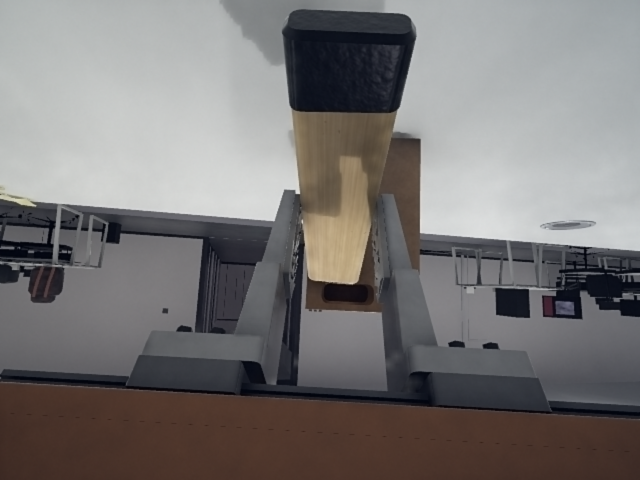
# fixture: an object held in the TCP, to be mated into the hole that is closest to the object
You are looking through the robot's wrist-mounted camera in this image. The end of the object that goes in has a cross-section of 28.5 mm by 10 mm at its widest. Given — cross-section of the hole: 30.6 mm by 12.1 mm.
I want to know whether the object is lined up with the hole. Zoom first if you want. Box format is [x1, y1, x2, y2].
[220, 150, 470, 400]
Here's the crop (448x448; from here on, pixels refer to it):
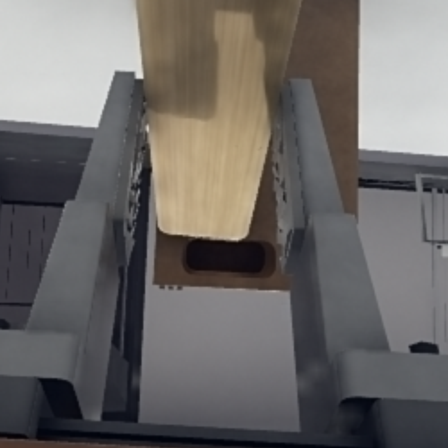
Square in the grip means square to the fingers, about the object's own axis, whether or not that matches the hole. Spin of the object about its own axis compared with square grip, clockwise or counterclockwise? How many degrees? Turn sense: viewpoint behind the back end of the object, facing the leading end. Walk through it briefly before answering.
Across its leading end, its midline runs from (159, 220) to (247, 227)
Square in the fingers, that would run from (158, 222) to (247, 226)
So it's rolled about 2° clockwise
So: Clockwise, 2°
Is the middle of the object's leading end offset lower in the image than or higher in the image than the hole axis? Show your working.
Leading end at (203, 224), hole at (228, 257)
Gap along the axis ≈ 7.4 mm
Pushed straight in, it lands at (203, 224)
Its miss has a component of 33.1 px up in the image
Scale that way ≈ 3.09 px/mm
Offset = 33.1 / 3.09 = 10.7 mm
So: Higher
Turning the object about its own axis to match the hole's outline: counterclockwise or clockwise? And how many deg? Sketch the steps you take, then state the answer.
Across its leading end, its midline runs from (159, 220) to (247, 227)
Matched to the hole, that would run from (158, 221) to (247, 226)
So it's rolled about 2° clockwise
So: Counterclockwise, 2°
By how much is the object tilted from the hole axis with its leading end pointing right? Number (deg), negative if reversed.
-2
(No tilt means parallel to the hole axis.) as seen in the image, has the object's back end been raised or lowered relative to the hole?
it's been raised.
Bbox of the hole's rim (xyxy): [181, 237, 276, 278]
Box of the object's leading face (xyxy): [158, 207, 247, 240]
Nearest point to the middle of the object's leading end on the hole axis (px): (229, 258)
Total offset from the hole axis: 13.5 mm
